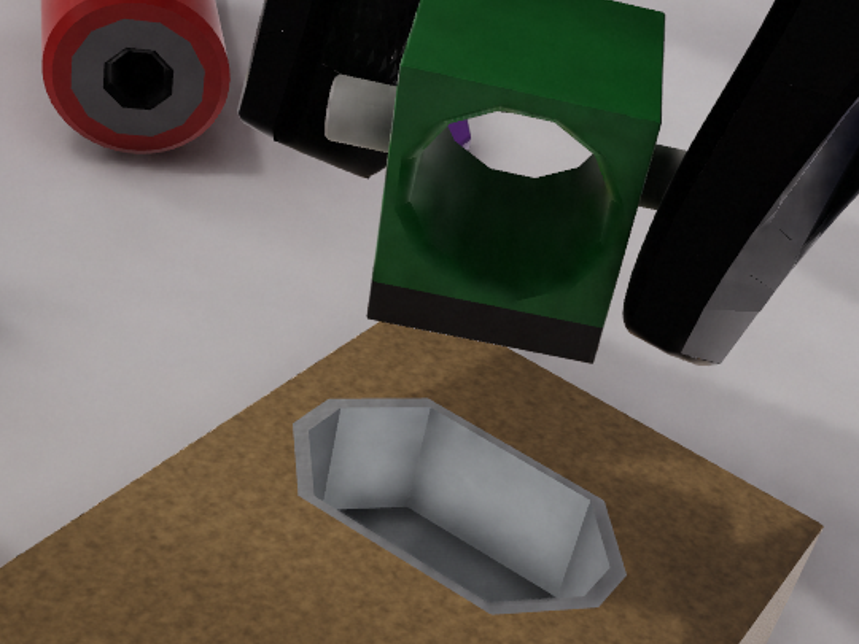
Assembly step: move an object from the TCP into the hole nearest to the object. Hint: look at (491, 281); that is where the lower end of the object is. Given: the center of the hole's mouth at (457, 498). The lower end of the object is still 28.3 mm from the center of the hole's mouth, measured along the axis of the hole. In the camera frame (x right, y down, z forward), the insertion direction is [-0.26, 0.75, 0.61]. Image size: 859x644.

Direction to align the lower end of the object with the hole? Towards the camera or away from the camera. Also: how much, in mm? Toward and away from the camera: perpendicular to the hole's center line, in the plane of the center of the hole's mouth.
0.8 mm towards

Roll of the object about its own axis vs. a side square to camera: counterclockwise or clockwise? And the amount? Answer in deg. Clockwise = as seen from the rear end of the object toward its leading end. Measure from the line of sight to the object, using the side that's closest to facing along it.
1° counterclockwise

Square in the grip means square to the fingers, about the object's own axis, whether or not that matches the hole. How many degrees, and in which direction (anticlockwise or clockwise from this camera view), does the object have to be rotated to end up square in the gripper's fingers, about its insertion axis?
28°, clockwise

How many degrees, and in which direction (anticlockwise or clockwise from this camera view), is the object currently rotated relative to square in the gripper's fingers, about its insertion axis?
28°, anticlockwise

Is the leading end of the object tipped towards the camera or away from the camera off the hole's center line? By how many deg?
5° away

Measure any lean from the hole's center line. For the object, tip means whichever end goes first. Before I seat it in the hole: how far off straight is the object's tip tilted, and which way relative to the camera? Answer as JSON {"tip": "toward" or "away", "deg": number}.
{"tip": "away", "deg": 5}

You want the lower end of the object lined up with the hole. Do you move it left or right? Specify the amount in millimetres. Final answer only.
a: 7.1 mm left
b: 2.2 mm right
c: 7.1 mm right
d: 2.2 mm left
b

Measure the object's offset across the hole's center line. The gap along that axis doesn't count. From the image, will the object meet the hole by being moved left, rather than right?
No

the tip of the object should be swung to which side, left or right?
left

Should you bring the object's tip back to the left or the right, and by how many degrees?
The left, 2°

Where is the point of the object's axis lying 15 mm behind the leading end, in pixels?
(517, 155)

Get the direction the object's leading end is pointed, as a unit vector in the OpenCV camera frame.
[-0.22, 0.70, 0.68]

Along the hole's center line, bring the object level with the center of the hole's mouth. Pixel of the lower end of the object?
(439, 488)

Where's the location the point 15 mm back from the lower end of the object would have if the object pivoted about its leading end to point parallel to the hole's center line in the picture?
(524, 150)

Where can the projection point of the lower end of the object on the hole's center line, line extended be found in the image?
(511, 291)

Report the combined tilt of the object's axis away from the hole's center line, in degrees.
5
